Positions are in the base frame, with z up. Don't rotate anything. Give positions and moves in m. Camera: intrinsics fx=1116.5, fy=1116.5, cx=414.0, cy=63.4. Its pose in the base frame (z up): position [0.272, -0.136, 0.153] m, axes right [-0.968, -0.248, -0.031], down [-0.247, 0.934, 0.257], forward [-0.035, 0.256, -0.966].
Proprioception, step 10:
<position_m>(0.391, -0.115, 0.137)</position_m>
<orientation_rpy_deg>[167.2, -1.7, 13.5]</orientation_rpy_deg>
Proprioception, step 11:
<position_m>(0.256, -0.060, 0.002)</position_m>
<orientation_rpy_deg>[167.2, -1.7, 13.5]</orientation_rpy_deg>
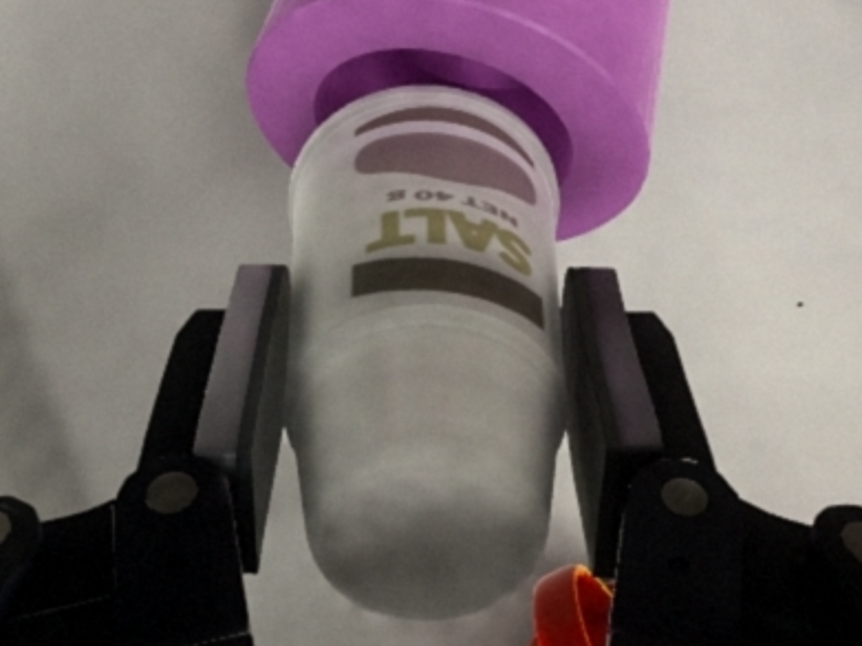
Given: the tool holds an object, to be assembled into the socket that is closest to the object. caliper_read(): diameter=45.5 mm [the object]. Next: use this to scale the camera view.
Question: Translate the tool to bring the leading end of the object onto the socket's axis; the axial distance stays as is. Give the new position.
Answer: (0.256, -0.061, 0.003)
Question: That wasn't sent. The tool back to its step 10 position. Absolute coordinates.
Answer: (0.391, -0.115, 0.137)
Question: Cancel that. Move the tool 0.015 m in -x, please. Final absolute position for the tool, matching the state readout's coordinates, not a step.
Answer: (0.241, -0.060, 0.002)
